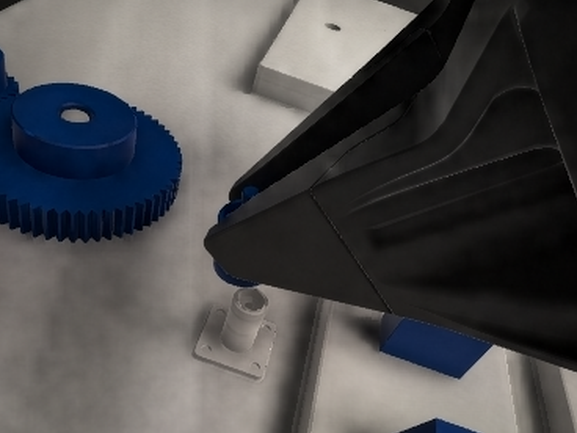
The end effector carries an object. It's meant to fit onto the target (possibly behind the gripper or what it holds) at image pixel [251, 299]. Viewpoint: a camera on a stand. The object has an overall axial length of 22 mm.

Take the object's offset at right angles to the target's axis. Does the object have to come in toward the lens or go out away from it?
in
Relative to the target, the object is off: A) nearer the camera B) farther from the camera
B
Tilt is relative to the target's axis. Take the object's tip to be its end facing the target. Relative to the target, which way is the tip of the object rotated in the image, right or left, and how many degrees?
Right, 9 degrees
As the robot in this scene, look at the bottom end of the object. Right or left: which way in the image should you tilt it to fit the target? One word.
left
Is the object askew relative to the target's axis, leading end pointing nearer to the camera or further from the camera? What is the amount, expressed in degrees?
3 degrees further
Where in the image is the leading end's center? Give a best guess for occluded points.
x=244, y=265
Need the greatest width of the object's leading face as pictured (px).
61
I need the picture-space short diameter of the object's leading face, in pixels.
44
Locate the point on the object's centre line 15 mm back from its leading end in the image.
x=248, y=216
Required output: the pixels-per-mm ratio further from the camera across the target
3.2
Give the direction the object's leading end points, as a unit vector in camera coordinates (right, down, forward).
[-0.08, 0.68, 0.73]
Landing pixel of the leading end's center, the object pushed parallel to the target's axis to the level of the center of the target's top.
x=240, y=275
